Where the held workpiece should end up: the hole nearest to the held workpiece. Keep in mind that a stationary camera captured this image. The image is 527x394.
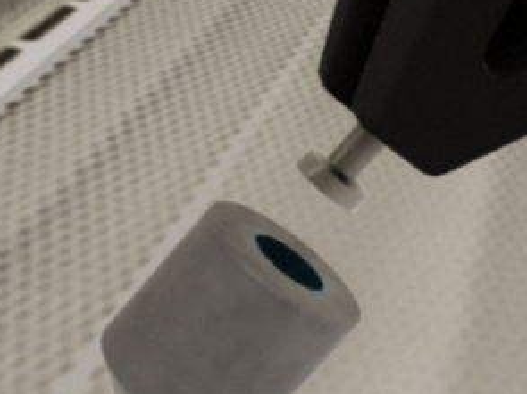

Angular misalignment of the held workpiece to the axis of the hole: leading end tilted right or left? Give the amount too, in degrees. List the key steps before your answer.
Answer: Leading end at (326, 186)
10 mm back along its center line: (379, 126)
If it were straight, that would be at (379, 126)
The difference has a component of 1.0 px left
At about 8.58 px/mm, that's 1.0 / 8.58 = 0.1 mm
Its back end leans asin(0.1 / 10) = 1° that way, so its leading end points right
Final answer: Right, 1°

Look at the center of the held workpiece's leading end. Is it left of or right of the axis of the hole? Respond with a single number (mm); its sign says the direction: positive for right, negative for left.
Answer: -2.8
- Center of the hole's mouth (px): (290, 262)
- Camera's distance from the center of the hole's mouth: 11.0 cm
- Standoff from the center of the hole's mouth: 10.4 mm
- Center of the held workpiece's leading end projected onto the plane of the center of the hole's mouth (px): (272, 247)
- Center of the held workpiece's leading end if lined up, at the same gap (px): (344, 202)
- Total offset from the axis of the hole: 2.8 mm
